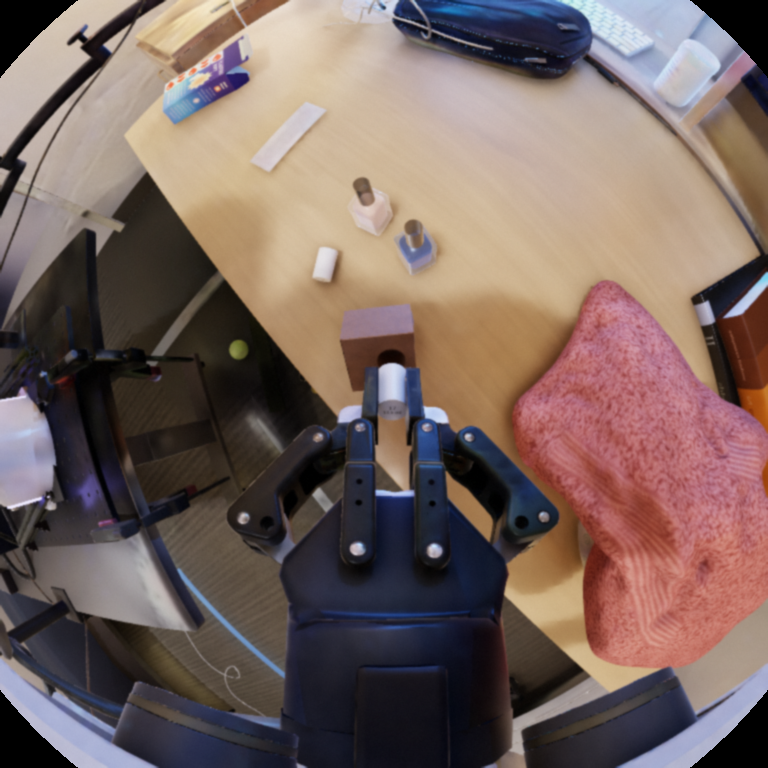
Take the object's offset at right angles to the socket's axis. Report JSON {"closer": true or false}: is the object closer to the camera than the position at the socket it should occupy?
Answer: {"closer": true}

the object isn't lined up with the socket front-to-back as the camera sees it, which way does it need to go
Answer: back, away from the camera
